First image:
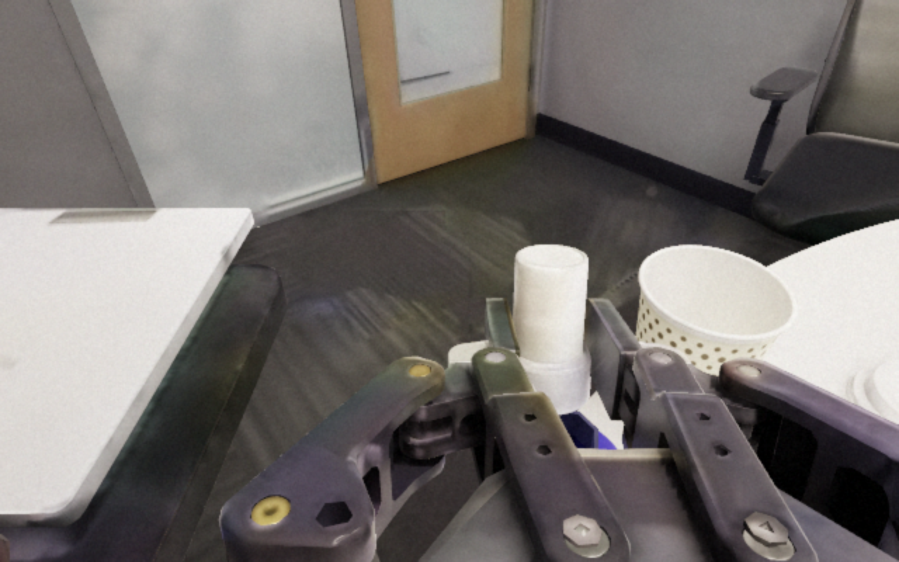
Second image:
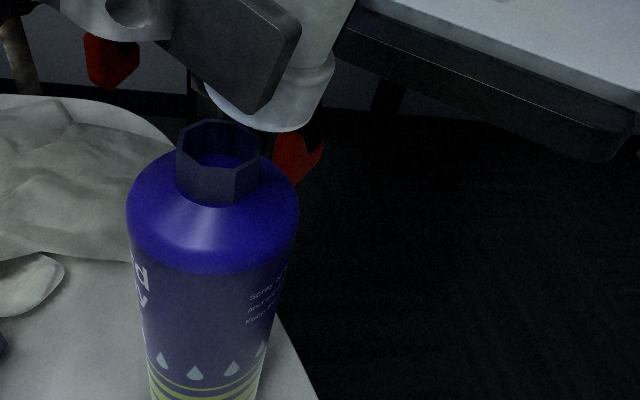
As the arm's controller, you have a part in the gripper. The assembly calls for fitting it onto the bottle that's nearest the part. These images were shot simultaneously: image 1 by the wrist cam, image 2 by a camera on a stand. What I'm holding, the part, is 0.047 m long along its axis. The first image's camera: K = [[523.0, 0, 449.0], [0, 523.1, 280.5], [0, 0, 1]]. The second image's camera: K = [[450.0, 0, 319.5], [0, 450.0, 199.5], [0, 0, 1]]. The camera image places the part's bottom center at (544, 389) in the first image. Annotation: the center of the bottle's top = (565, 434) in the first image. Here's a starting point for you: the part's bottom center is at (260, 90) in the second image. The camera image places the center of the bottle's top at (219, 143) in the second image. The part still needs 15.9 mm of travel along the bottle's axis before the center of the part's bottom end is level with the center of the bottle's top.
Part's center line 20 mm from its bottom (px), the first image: (547, 335)
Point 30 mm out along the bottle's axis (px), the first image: (575, 372)
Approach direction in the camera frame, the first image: [0.03, 0.80, 0.59]
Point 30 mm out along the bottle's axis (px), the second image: (226, 37)
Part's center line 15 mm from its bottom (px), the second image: (280, 41)
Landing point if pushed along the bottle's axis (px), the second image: (254, 140)
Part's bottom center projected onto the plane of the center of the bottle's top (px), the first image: (541, 420)
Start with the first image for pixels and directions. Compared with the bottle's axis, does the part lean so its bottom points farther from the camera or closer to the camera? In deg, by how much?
13° closer
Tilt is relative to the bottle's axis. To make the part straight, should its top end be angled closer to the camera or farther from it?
It should be angled closer to the camera.
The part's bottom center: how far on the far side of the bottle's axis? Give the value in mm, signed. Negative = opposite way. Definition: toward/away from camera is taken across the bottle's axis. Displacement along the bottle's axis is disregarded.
4.0
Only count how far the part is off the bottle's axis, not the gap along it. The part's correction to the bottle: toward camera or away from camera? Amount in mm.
Toward camera, 4.0 mm.
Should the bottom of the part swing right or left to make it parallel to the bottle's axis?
Left
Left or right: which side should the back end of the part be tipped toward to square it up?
Right
